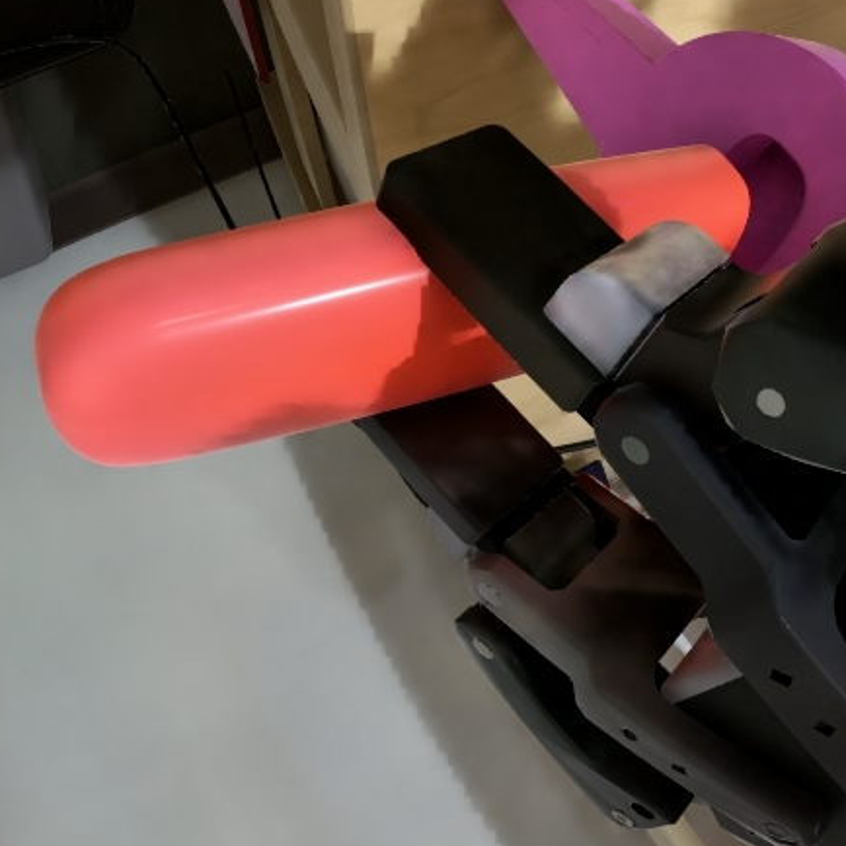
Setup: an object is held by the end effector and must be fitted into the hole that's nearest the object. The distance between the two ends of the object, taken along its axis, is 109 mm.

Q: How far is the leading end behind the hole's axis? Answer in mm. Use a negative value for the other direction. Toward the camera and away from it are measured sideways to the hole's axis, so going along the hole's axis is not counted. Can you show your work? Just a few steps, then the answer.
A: Leading end at [677, 244], hole at [725, 232]
Gap along the axis ≈ 11.7 mm
Pushed straight in, it lands at [716, 237]
Its miss has a component of 9.7 px away from the viewer
Scale that way ≈ 3.93 px/mm
Offset = 9.7 / 3.93 = 2.5 mm
Answer: 2.5

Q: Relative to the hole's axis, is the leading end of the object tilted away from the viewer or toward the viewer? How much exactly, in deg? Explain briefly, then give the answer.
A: Leading end at [677, 244]
50 mm back along its center line: [440, 302]
If it were straight, that would be at [448, 285]
The difference has a component of 12.0 px away from the viewer
At about 3.39 px/mm, that's 12.0 / 3.39 = 3.5 mm
Its rear end leans asin(3.5 / 50) = 4° that way, so its leading end points toward the viewer
Answer: 4 degrees toward

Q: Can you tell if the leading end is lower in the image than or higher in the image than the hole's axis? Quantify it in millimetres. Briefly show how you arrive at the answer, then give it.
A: Leading end at [677, 244], hole at [725, 232]
Gap along the axis ≈ 11.7 mm
Pushed straight in, it lands at [716, 237]
Its miss has a component of 3.6 px toward the bottom of the picture
Scale that way ≈ 5.07 px/mm
Offset = 3.6 / 5.07 = 0.7 mm
Answer: 0.7 mm lower

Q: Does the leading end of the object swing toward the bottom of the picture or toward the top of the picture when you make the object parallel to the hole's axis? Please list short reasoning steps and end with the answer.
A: Leading end at [677, 244]
50 mm back along its center line: [440, 302]
If it were straight, that would be at [448, 285]
The difference has a component of 15.9 px toward the bottom of the picture
At about 6.8 px/mm, that's 15.9 / 6.8 = 2.3 mm
Its rear end leans asin(2.3 / 50) = 3° that way, so its leading end points toward the top of the picture
Answer: down
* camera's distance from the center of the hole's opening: 15.2 cm
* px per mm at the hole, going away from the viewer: 4.0
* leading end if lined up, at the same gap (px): [686, 239]
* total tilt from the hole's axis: 5 degrees
